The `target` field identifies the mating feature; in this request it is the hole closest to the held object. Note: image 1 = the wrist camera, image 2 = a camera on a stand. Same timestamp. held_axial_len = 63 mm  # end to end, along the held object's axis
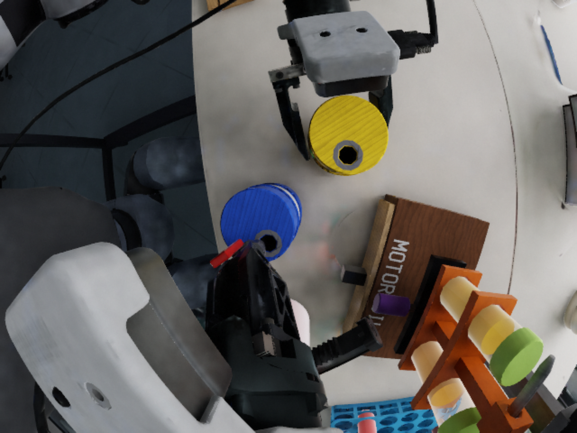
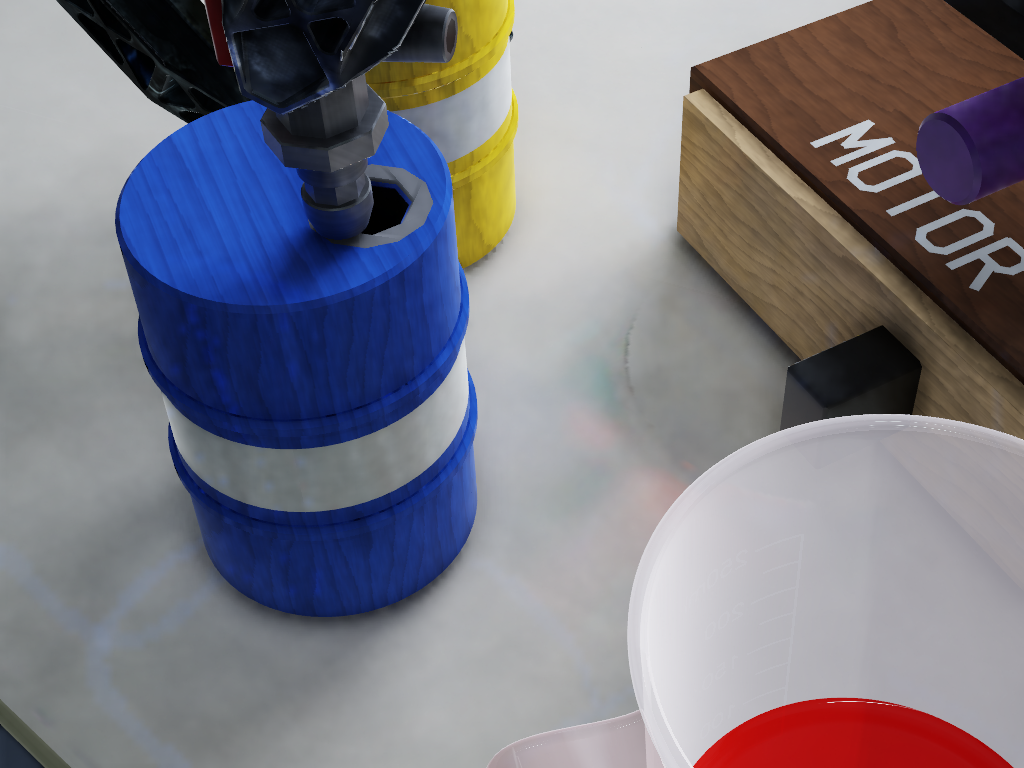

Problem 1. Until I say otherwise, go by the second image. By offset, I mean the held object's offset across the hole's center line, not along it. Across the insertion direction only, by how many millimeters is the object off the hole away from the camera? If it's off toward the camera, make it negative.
-4.9 mm
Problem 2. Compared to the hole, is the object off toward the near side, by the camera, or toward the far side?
Toward the near side, 4.9 mm.
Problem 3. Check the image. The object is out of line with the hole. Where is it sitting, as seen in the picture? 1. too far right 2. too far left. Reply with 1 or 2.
2
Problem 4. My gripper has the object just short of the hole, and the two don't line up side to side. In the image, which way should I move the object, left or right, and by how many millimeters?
Right, 5.1 mm
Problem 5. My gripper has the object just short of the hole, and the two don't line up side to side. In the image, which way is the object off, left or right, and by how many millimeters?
Left, 5.1 mm
